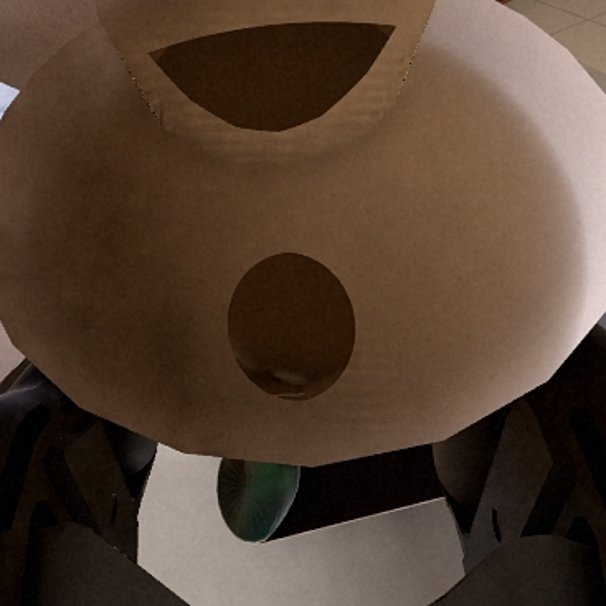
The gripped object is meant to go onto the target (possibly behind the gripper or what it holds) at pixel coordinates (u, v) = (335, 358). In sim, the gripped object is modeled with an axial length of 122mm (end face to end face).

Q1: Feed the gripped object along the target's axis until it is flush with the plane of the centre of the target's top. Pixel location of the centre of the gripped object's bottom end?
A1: (320, 331)
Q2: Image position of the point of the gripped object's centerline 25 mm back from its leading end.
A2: (287, 283)
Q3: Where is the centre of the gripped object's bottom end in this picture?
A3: (288, 296)
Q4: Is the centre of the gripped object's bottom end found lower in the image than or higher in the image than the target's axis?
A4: Higher
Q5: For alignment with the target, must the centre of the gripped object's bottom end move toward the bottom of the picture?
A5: Yes
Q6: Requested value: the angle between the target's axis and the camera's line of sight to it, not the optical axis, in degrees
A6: 10
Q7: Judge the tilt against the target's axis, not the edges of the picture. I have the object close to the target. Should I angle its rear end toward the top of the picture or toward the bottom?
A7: Top
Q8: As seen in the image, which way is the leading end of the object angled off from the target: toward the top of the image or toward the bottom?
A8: top
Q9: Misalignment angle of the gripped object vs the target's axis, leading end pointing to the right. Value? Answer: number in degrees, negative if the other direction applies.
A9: -14
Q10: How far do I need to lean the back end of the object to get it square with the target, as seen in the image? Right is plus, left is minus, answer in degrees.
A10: -14°
